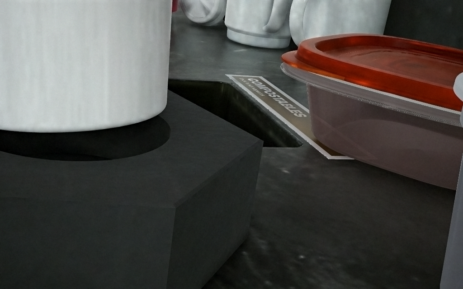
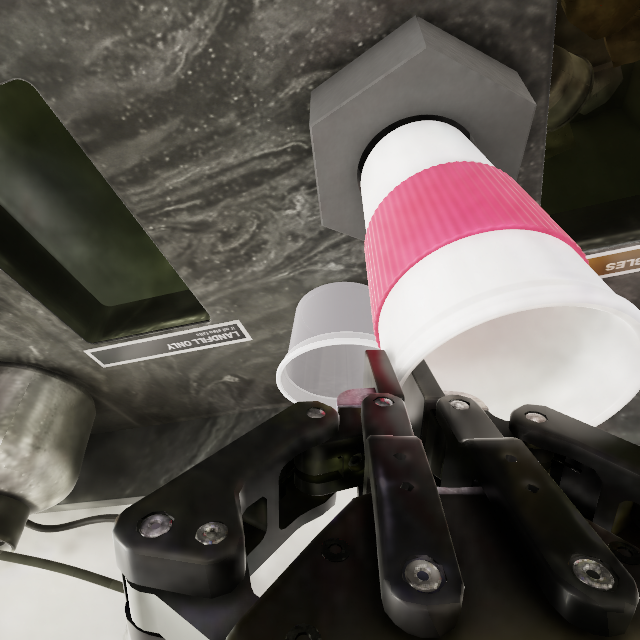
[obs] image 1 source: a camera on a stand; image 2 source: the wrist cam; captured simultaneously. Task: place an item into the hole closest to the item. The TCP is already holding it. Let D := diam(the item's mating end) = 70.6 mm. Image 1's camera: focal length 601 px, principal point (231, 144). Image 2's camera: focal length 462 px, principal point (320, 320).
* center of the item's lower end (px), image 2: (417, 177)
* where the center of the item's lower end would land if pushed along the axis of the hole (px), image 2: (416, 172)
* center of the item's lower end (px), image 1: (69, 109)
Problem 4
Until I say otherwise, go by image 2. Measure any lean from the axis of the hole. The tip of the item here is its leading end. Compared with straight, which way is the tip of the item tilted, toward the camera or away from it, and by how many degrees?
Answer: Away from the camera, 5°
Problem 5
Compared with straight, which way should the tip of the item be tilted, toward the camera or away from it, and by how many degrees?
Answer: Toward the camera, 5°
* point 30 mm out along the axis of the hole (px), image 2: (423, 203)
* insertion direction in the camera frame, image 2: [0.01, -0.77, 0.63]
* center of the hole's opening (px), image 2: (416, 172)
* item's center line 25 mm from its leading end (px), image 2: (426, 198)
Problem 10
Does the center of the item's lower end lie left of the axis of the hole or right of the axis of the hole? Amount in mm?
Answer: 0.4 mm left
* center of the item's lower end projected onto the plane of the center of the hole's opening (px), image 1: (68, 122)
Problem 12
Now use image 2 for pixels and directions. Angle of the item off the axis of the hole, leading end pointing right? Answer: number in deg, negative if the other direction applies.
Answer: -6
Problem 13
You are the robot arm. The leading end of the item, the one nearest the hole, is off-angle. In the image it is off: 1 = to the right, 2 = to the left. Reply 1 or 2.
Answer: 2
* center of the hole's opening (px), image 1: (69, 121)
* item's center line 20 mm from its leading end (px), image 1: (65, 51)
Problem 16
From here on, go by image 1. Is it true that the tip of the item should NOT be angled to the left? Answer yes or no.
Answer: no
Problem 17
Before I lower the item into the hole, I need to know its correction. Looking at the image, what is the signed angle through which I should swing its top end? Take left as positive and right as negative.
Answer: -6°
